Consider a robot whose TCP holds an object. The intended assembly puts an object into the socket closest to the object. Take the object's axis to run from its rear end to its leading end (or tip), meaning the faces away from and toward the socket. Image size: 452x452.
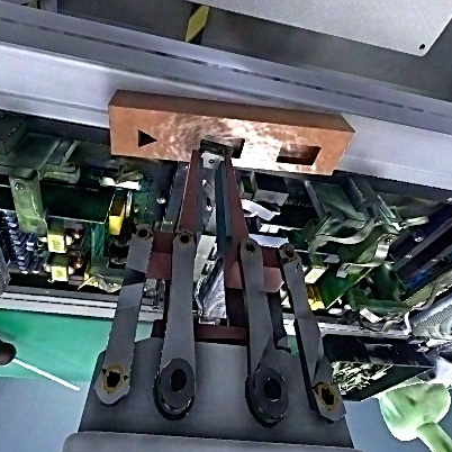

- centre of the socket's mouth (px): (223, 147)

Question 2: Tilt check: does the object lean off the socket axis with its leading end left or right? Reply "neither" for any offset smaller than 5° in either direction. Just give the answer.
neither

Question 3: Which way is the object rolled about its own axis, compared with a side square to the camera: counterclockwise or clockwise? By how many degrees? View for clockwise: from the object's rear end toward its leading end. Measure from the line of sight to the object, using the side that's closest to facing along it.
clockwise, 22°
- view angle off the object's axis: 37°
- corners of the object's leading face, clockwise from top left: (201, 138), (233, 146), (226, 160), (196, 152)
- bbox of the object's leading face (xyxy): [196, 138, 233, 160]
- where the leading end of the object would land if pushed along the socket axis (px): (214, 146)

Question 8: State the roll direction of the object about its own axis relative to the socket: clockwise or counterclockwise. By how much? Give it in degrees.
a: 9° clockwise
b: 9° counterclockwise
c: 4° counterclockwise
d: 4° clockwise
a

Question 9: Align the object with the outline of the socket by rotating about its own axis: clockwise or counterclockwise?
counterclockwise
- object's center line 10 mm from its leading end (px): (215, 158)

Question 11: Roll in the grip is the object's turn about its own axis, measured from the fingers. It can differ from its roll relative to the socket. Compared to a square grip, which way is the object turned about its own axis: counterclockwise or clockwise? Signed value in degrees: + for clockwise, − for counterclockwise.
6
